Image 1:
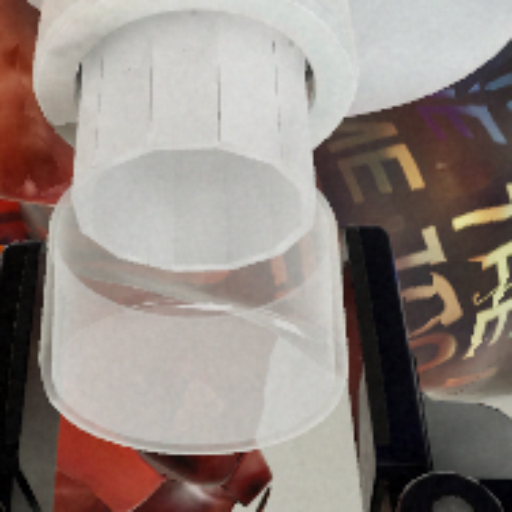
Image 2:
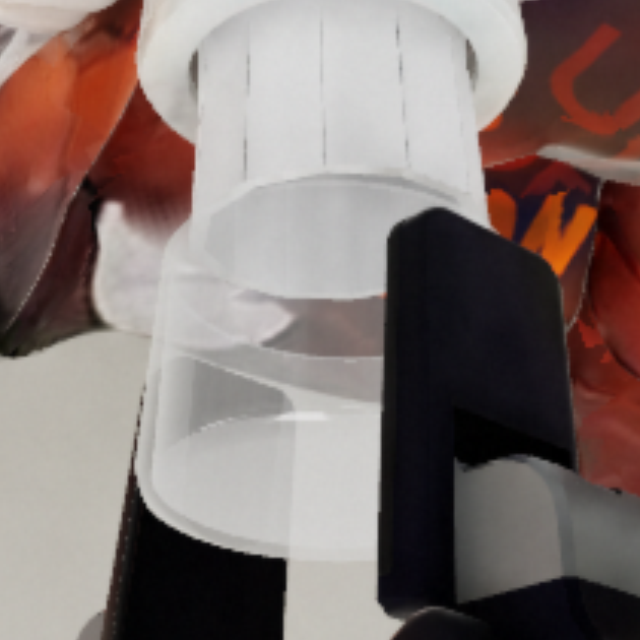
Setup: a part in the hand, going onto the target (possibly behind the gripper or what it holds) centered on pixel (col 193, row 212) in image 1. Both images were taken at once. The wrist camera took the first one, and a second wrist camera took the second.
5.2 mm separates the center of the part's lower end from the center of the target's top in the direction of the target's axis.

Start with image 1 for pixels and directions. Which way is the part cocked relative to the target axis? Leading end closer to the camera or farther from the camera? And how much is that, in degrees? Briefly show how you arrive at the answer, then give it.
If it were straight, the part would be seen about 59° from end-on
It's seen about 53° from end-on
Its tail end leans 59 - 53 = 6° closer to the camera, so its leading end points farther from the camera
Final answer: 6° farther
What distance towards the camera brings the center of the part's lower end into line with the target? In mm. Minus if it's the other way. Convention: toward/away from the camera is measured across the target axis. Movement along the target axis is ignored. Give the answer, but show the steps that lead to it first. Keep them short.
Image 1: leading end at (190, 240), target at (193, 212)
Image 2: leading end at (340, 278), target at (339, 239)
Let g be the gap along the axis, d the offset away from image 1's camera, and s the offset to the right in image 1
s ≈ -0.4 mm
In image 1 it looks 4.5 mm out along the axis: 0.84 g + 0.54 d = 4.5
In image 2 it looks -0.1 mm across the axis (right is positive): 0.71 d + 0.7 s = -0.1
Solving: g = 5.2 mm, d = 0.3 mm
Final answer: 0.3
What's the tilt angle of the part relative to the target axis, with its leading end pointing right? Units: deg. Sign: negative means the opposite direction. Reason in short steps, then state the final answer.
Leading end at (190, 240)
20 mm back along its center line: (192, 351)
If it were straight, that would be at (190, 358)
The difference has a component of 2.0 px right
At about 6.84 px/mm, that's 2.0 / 6.84 = 0.3 mm
Its tail end leans asin(0.3 / 20) = 1° that way, so its leading end points left
Final answer: -1
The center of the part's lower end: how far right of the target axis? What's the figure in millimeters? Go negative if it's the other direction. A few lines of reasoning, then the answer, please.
Leading end at (190, 240), target at (193, 212)
Gap along the axis ≈ 5.2 mm
Pushed straight on, it lands at (191, 213)
Its miss has a component of 2.7 px left
Scale that way ≈ 6.14 px/mm
Offset = 2.7 / 6.14 = 0.4 mm
Final answer: -0.4
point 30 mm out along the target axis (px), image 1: (193, 388)
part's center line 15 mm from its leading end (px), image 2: (335, 397)
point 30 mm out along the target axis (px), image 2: (347, 491)
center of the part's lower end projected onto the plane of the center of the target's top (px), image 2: (339, 241)
